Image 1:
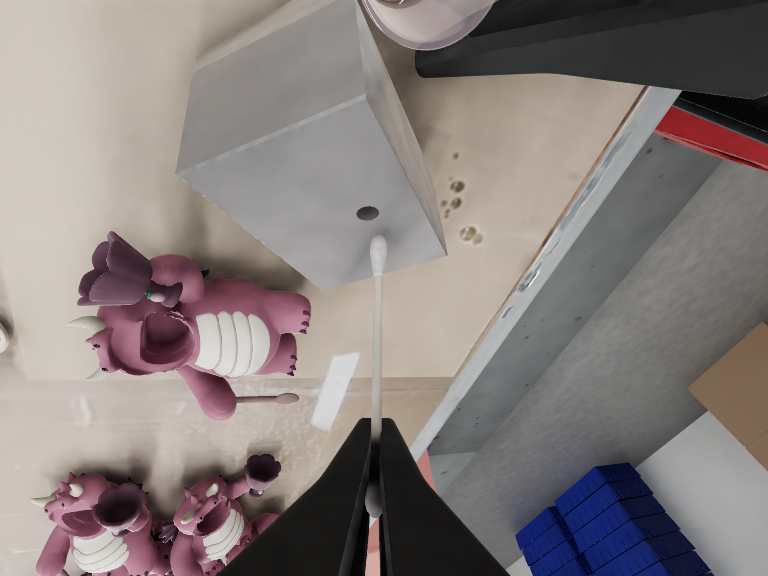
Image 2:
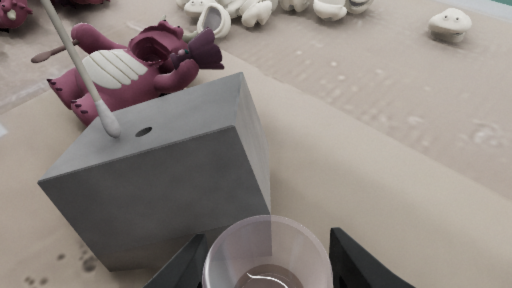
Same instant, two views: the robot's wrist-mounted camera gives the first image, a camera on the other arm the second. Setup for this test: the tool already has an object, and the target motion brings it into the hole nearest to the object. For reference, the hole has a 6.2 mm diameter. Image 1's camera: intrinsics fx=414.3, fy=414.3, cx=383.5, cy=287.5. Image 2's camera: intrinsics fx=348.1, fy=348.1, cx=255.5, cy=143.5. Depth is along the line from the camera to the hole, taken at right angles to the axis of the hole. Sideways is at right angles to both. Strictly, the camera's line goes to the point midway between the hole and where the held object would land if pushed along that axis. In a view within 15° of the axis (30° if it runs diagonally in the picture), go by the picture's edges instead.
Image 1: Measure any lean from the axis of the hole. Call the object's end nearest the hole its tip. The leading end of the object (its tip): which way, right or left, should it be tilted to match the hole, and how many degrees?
Left, 6.1°

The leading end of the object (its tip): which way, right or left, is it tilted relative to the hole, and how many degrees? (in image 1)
Right, 6.1°

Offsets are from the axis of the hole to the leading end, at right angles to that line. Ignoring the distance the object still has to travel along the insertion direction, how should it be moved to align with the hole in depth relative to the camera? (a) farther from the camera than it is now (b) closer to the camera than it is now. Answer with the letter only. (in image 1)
b

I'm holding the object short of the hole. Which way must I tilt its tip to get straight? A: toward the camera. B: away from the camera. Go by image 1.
B

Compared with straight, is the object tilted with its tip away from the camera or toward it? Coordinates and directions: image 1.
It's tilted with its tip toward the camera.

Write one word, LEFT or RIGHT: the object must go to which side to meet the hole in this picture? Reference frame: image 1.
LEFT
